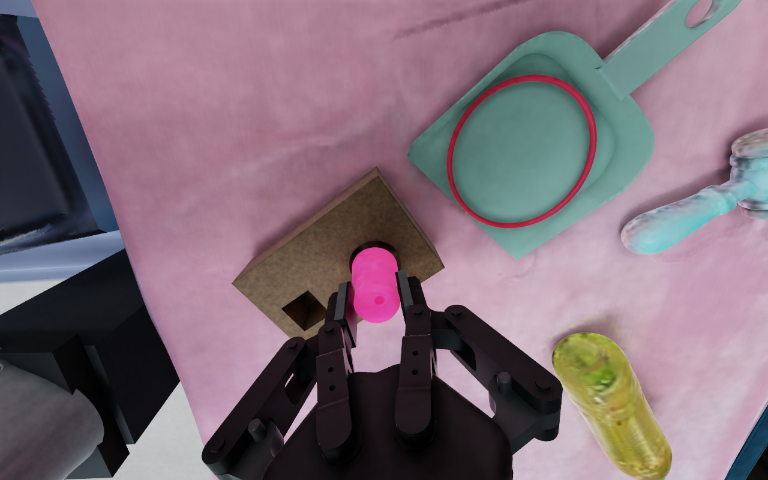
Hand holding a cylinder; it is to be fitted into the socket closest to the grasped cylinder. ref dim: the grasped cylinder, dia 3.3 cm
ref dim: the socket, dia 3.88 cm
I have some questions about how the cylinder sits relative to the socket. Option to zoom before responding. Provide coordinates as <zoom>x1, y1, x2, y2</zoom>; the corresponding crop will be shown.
<zoom>340, 220, 450, 330</zoom>
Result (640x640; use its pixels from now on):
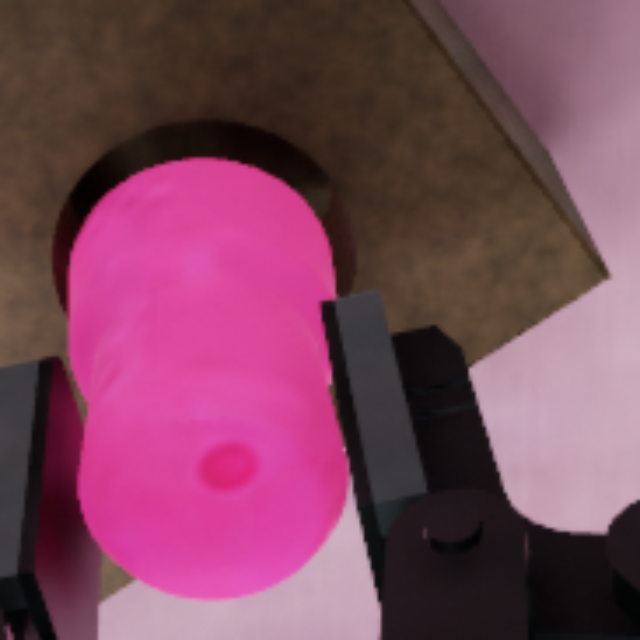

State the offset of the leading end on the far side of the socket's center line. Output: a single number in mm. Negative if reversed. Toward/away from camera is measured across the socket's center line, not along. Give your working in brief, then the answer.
Leading end at (200,266), socket at (204,261)
Gap along the axis ≈ 1.7 mm
Pushed straight in, it lands at (200,260)
Its miss has a component of 0.5 px toward the camera
Scale that way ≈ 7.05 px/mm
Offset = 0.5 / 7.05 = 0.1 mm
So: -0.1

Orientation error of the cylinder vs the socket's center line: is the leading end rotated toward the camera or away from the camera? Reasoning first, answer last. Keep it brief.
Leading end at (200,266)
30 mm back along its center line: (209,407)
If it were straight, that would be at (205,389)
The difference has a component of 19.6 px away from the camera
At about 7.82 px/mm, that's 19.6 / 7.82 = 2.5 mm
Its back end leans asin(2.5 / 30) = 5° that way, so its leading end points toward the camera
So: Toward
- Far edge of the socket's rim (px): (209,393)
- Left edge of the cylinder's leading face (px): (71,273)
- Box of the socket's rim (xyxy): [52, 119, 357, 393]
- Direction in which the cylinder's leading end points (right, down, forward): [-0.06, -0.45, 0.89]
